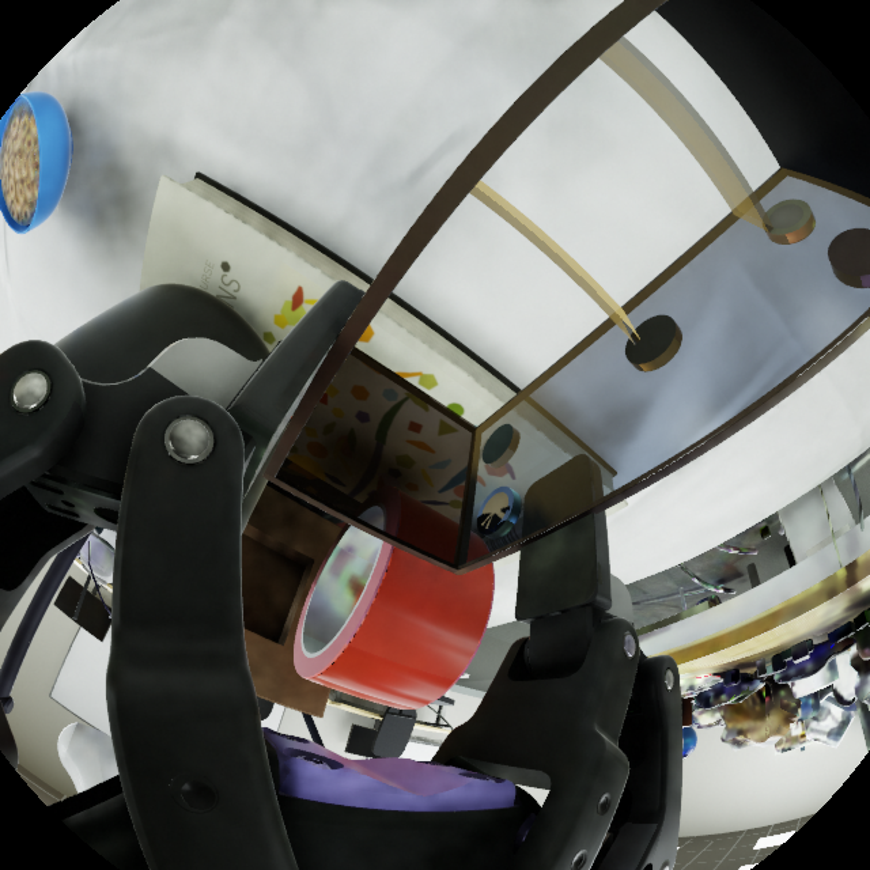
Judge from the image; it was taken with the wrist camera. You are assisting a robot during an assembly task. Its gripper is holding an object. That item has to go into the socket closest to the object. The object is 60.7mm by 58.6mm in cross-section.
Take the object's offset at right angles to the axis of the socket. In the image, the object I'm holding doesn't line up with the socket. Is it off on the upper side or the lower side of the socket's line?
upper

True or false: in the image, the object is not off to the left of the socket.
True
